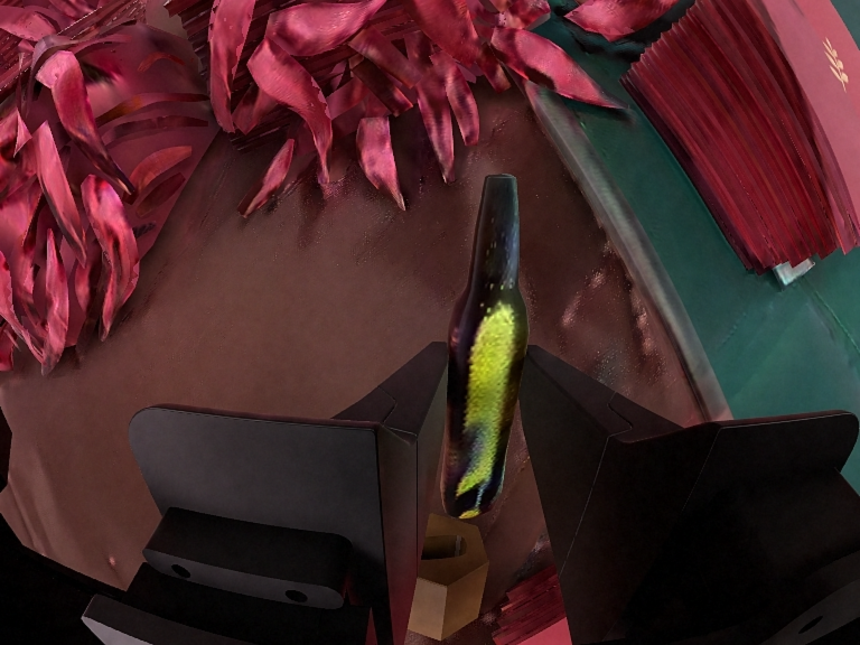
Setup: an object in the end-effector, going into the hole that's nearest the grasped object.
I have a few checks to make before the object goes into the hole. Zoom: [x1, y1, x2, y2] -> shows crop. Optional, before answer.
[230, 260, 580, 610]
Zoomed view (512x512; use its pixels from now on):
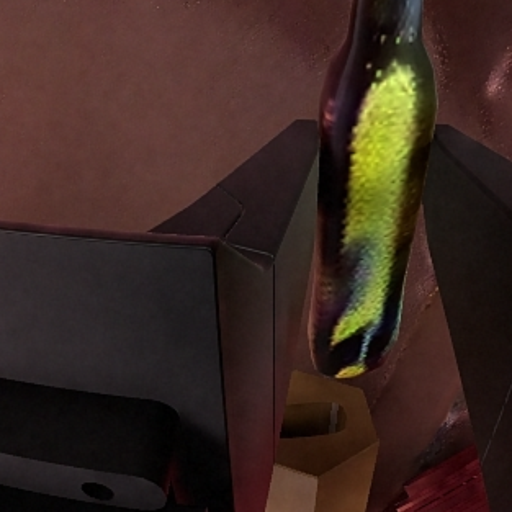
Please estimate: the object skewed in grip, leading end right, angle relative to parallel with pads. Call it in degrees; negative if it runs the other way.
0
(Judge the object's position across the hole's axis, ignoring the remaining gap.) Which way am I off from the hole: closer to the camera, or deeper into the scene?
Deeper into the scene.
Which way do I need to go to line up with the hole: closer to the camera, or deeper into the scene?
Closer to the camera.
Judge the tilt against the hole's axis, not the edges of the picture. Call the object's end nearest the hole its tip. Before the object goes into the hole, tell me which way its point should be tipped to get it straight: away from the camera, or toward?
Toward
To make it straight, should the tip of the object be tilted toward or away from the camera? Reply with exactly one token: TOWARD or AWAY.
TOWARD
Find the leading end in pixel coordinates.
[348, 369]
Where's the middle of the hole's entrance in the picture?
[305, 419]
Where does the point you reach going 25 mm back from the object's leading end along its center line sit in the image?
[356, 305]
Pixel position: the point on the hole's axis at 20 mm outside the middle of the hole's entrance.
[310, 362]
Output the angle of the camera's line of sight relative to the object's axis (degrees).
33
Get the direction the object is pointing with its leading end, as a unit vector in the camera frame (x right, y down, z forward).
[-0.01, 0.84, 0.54]
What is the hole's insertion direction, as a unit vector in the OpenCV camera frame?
[-0.04, 0.95, 0.31]
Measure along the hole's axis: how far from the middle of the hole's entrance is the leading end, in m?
0.0164 m
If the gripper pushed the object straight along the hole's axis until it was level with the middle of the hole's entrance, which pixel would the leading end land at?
[342, 416]
